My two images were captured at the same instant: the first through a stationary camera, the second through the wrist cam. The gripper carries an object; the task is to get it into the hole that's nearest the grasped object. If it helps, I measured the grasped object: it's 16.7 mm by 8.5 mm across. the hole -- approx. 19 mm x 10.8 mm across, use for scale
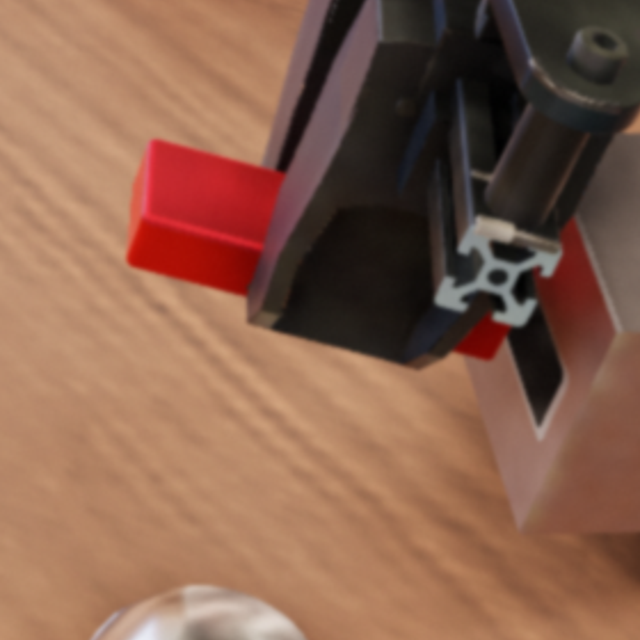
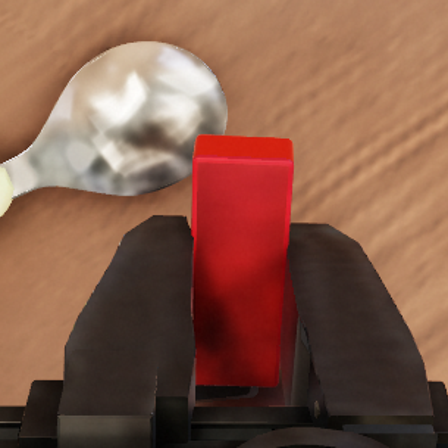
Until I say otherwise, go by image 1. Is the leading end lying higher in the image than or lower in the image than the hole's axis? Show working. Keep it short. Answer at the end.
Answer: Leading end at [503, 298], hole at [531, 346]
Gap along the axis ≈ 2.6 mm
Pushed straight in, it lands at [522, 298]
Its miss has a component of 47.9 px toward the top of the picture
Scale that way ≈ 7.86 px/mm
Offset = 47.9 / 7.86 = 6.1 mm
Answer: higher

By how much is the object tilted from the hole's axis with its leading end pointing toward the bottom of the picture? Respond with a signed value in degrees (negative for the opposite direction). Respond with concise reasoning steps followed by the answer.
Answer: Leading end at [503, 298]
30 mm back along its center line: [281, 238]
If it were straight, that would be at [279, 298]
The difference has a component of 60.8 px toward the top of the picture
At about 8.06 px/mm, that's 60.8 / 8.06 = 7.5 mm
Its tail end leans asin(7.5 / 30) = 14° that way, so its leading end points toward the bottom of the picture
Answer: 14

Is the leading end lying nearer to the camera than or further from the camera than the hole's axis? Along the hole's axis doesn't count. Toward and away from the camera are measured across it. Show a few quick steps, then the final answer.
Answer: Image 1: leading end at [503, 298], hole at [531, 346]
Image 2: leading end at [234, 372], hole at [204, 382]
Let g be the gap along the axis, d the offset away from image 1's camera, and s the offset downward in image 1
s ≈ -6.1 mm
In image 1 it looks 3.7 mm out along the axis: 0.92 g + 0.39 d = 3.7
In image 2 it looks 5.9 mm across the axis (right is positive): 0.86 d - 0.52 s = 5.9
Solving: g = 2.7 mm, d = 3.2 mm
Answer: further

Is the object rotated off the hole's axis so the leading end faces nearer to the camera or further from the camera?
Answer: nearer

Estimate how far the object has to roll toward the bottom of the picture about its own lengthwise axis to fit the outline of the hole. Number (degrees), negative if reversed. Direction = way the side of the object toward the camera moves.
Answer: 4

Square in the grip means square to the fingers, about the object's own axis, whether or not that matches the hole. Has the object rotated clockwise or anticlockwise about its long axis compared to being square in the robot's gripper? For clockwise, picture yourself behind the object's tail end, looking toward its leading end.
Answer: clockwise
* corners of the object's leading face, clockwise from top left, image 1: [512, 232], [519, 318], [493, 365], [487, 280]
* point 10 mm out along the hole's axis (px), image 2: [193, 338]
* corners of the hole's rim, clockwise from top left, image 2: [162, 370], [255, 359], [249, 394], [151, 405]
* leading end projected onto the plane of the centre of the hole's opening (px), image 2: [237, 383]

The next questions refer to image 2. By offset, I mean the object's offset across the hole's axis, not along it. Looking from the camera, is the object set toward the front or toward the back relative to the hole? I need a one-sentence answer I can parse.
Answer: It is set toward the front.

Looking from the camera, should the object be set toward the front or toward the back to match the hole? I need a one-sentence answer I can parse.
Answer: It should be set toward the back.

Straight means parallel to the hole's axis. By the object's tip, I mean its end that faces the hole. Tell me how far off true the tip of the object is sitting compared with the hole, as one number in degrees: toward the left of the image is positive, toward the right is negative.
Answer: 12°

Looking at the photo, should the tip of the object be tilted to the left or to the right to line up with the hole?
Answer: To the right.
